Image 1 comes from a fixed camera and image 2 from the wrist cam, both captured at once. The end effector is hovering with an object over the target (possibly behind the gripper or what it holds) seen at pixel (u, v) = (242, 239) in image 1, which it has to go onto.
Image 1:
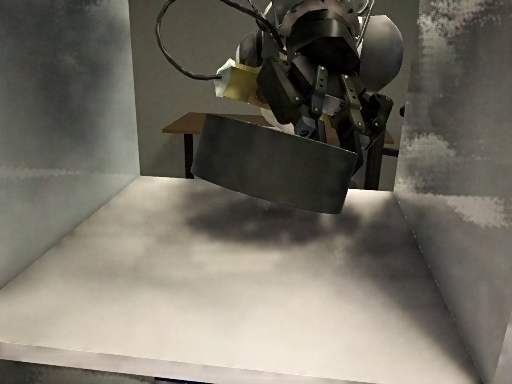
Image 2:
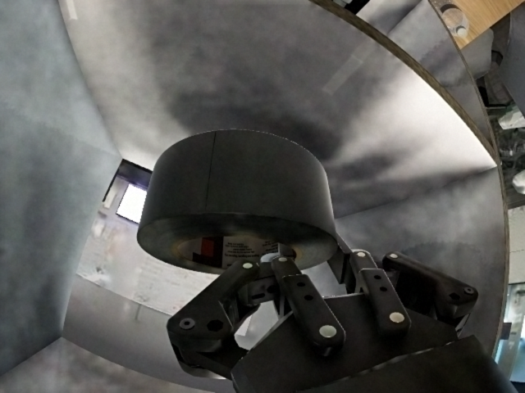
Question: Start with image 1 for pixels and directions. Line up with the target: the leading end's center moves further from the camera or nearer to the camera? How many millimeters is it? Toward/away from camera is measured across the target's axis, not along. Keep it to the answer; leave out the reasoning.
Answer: nearer, 17.1 mm
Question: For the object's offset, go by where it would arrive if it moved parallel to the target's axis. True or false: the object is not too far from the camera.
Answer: False
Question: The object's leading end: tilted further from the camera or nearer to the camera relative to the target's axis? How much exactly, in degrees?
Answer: nearer, 13.7°
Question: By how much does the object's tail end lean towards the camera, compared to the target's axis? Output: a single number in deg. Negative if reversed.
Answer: -13.7
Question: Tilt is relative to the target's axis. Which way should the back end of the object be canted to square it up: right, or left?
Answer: It should be canted left.
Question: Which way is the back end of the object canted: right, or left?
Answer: It's canted right.
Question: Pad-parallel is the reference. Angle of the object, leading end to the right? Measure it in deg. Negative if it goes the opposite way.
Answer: 0.6
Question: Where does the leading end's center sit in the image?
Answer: (265, 191)
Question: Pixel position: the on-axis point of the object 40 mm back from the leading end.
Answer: (278, 144)
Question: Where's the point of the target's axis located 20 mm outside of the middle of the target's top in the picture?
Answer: (242, 217)
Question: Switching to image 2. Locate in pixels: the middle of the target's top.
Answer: (230, 153)
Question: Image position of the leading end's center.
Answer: (239, 192)
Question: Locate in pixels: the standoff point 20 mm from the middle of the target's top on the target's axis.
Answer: (222, 173)
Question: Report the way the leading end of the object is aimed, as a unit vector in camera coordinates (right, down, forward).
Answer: [0.00, -0.86, 0.51]
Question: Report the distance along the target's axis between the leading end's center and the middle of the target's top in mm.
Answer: 36.7 mm
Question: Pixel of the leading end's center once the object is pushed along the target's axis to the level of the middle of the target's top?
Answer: (254, 151)
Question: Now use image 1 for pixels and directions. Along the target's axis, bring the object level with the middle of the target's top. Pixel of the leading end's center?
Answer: (264, 231)
